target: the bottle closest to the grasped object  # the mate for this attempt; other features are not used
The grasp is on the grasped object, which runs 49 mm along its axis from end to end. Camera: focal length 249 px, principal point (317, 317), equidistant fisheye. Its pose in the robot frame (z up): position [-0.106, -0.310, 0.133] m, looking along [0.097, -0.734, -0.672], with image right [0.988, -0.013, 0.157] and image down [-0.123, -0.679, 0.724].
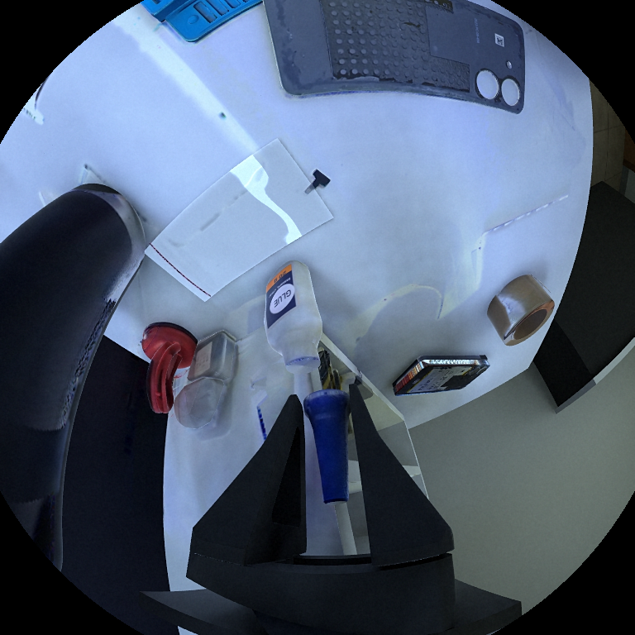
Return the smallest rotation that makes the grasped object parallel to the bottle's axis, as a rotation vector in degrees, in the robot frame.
[9, 5, 0]
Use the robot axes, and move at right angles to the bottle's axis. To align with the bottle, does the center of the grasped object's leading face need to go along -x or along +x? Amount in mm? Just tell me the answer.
9 mm -x
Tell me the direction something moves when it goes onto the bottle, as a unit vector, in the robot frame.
[0.00, 0.00, -1.00]
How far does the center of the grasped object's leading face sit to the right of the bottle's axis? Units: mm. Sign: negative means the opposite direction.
9
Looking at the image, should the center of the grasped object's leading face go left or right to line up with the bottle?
Left
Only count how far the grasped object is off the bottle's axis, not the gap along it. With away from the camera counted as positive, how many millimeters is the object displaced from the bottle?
3 mm
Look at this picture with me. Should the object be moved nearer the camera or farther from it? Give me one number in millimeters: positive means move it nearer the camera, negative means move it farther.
+3 mm
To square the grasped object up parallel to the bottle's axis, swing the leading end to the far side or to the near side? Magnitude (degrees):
9.7 deg to the near side
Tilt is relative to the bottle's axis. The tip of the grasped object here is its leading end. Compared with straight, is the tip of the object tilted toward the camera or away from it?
The tip is tilted 9.7° away from the camera.
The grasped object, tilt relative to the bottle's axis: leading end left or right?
Right
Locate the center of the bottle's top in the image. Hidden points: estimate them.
(303, 365)
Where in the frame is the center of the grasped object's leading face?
(327, 401)
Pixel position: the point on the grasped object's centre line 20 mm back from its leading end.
(331, 438)
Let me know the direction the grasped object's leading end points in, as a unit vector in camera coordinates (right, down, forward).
[-0.07, -0.61, 0.79]
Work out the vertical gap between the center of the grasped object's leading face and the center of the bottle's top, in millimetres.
20
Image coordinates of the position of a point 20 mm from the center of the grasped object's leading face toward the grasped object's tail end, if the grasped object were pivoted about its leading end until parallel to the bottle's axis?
(334, 440)
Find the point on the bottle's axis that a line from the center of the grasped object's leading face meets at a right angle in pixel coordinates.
(308, 401)
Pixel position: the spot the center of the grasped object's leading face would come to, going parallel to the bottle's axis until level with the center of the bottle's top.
(320, 366)
